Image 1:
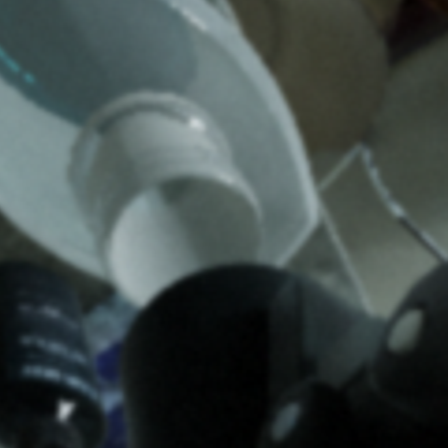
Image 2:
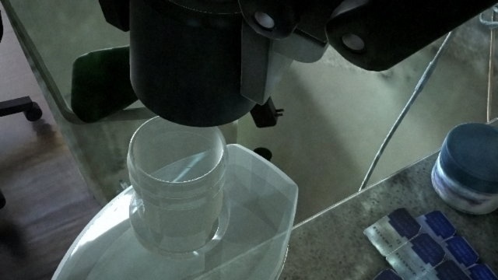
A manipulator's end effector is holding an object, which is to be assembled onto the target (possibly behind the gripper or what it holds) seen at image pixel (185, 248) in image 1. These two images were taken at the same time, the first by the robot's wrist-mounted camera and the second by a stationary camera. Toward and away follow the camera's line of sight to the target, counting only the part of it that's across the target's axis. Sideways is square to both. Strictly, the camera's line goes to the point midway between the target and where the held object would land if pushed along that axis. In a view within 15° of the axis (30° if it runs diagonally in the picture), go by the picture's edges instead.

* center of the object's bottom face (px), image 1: (231, 357)
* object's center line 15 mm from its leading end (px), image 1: (247, 413)
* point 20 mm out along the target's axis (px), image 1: (208, 294)
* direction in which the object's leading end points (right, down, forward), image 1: [-0.17, -0.57, 0.80]
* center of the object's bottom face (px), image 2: (197, 76)
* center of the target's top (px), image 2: (177, 146)
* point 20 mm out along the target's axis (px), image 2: (175, 106)
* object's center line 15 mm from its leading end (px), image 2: (201, 41)
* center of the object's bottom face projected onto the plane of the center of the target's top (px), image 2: (197, 142)
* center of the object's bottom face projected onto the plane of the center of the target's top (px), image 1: (192, 277)
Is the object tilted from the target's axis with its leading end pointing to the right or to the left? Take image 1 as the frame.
right
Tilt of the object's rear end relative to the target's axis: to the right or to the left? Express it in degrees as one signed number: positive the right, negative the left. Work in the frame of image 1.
-6.5
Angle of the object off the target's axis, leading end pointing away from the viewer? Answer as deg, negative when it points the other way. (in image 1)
-2.8
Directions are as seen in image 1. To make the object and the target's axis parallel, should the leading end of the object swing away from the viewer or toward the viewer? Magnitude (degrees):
2.8 deg away
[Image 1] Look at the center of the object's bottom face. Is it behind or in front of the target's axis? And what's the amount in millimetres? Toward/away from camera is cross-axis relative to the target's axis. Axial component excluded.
7 mm behind
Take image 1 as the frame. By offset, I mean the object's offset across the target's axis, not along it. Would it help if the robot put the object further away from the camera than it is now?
No
